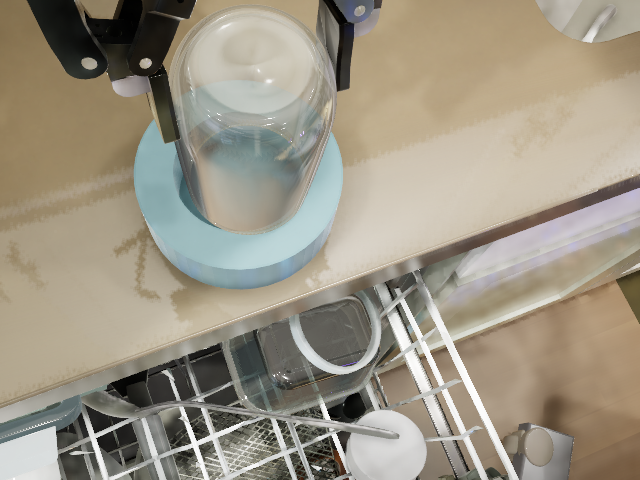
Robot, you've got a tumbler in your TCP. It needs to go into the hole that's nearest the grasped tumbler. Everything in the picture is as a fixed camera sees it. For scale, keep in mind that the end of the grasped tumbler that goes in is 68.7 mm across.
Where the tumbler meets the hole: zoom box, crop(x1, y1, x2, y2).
crop(0, 30, 350, 380)
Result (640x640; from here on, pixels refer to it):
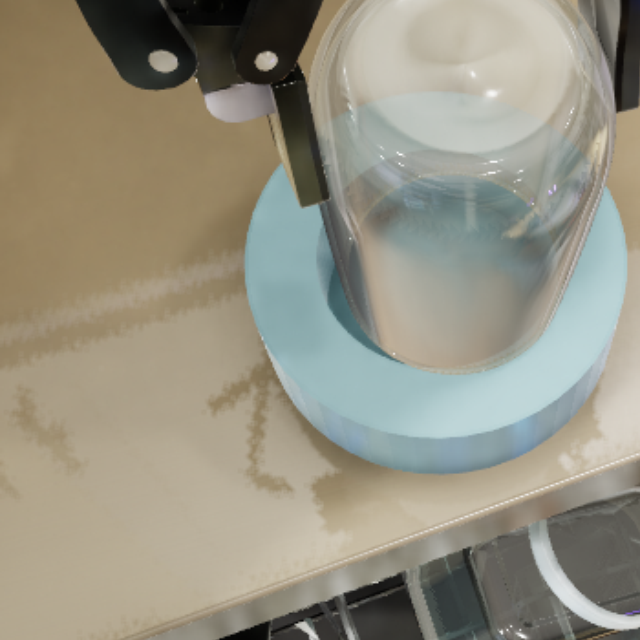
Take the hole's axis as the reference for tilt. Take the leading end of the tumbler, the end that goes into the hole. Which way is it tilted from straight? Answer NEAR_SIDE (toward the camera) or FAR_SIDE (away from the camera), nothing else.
FAR_SIDE
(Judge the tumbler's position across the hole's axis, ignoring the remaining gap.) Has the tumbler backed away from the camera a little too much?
No
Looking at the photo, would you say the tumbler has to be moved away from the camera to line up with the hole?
Yes
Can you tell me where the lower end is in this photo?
[454, 270]
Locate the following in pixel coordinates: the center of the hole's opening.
[438, 255]
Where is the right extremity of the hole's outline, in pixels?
[558, 251]
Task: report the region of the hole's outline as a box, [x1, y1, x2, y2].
[316, 149, 557, 367]
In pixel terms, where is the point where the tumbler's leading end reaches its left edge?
[342, 273]
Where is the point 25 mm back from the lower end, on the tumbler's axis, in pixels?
[456, 236]
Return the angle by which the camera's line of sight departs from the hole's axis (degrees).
25
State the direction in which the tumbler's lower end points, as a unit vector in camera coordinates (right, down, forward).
[-0.12, 0.30, 0.95]
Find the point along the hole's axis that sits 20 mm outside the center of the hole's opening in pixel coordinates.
[436, 225]
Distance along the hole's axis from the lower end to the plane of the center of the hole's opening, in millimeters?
3.6 mm
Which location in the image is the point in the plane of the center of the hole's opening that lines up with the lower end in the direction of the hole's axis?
[454, 275]
